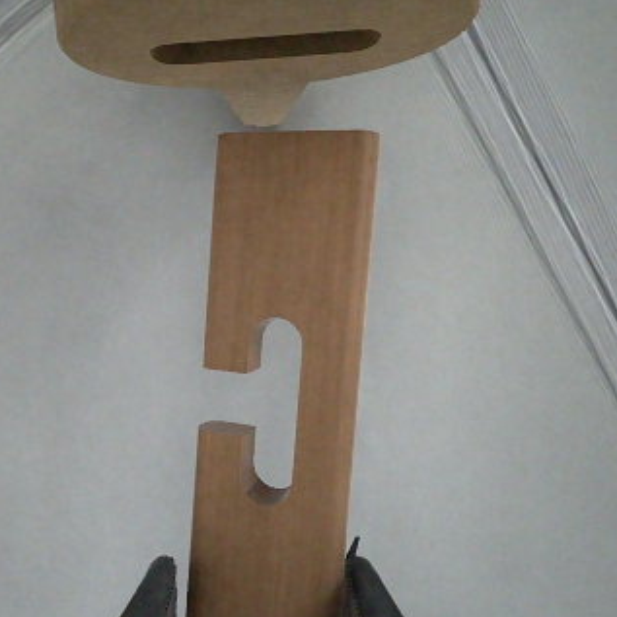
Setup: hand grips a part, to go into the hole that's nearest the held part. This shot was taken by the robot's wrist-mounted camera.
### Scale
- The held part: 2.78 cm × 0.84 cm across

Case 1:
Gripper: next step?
Tilt the part's back end 7° right and 10° farther from the camera, pivoting on its leading end. Turn it 16° clockwise, as seen from its back end. Shift the part 4.2 mm left and 18.1 mm closer to the camera. Then slide it straight in.
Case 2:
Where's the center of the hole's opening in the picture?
(264, 48)
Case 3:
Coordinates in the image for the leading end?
(296, 138)
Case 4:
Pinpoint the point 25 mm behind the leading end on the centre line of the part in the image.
(285, 285)
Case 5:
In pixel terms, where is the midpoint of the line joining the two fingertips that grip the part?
(259, 578)
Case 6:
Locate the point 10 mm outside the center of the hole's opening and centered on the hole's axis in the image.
(268, 127)
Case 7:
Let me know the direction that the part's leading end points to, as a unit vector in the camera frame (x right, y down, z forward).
[0.07, -1.00, -0.06]
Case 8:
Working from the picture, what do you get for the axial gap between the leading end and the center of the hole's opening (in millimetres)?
9.9
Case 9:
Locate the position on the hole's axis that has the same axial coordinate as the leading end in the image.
(268, 127)
